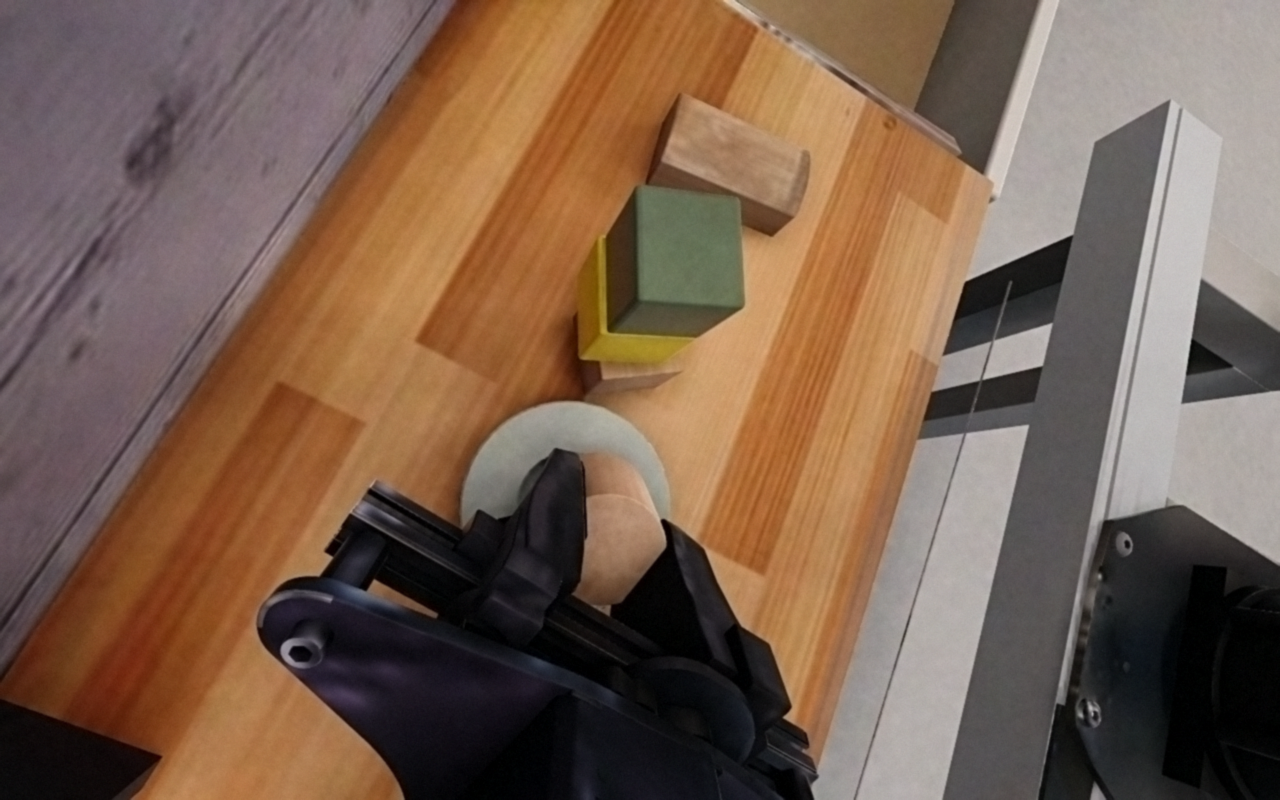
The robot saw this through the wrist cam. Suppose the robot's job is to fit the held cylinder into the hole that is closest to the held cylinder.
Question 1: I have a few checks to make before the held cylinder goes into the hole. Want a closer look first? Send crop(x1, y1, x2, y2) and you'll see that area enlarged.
crop(450, 390, 700, 640)
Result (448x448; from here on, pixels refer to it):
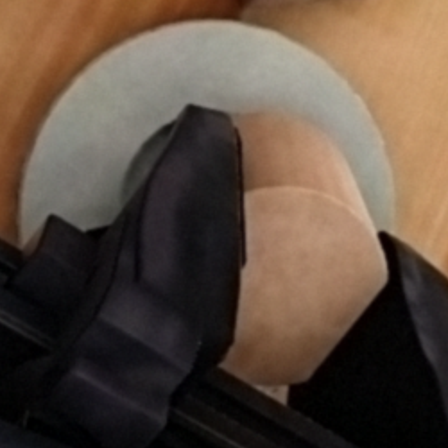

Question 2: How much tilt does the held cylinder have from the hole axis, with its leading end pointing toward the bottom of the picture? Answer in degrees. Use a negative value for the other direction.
-25

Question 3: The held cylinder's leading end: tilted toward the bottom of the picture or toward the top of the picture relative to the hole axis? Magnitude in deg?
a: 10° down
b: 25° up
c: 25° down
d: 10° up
b

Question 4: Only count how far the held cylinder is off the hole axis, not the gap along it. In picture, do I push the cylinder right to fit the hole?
No

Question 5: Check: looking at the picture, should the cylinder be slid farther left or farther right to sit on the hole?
Farther left

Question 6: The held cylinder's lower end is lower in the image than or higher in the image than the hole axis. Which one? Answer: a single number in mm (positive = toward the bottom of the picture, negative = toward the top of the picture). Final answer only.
-1.3

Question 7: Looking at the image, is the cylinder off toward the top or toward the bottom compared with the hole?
It's off toward the top of the image.

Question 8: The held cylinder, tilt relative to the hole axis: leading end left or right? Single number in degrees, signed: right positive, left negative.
8

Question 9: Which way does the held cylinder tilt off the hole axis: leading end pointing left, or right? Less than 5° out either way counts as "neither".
right

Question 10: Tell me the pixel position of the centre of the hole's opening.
[216, 207]

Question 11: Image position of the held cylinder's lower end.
[262, 198]

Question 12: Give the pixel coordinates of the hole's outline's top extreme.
[218, 109]

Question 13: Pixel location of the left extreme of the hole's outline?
[117, 207]

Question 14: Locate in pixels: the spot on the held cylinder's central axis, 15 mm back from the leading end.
[269, 243]

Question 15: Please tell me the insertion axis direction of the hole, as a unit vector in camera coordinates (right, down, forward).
[-0.30, 0.17, 0.94]

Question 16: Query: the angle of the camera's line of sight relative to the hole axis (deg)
11°

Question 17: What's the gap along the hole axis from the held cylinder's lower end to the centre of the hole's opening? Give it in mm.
Can't tell exactly from nearly end-on: probably 5 to 24 mm. A side view would settle it.

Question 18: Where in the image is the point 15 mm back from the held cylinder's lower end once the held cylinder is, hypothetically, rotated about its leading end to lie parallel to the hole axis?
[286, 197]

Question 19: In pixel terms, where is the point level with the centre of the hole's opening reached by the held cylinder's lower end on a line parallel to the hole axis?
[249, 198]

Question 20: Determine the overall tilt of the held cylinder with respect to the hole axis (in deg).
26°
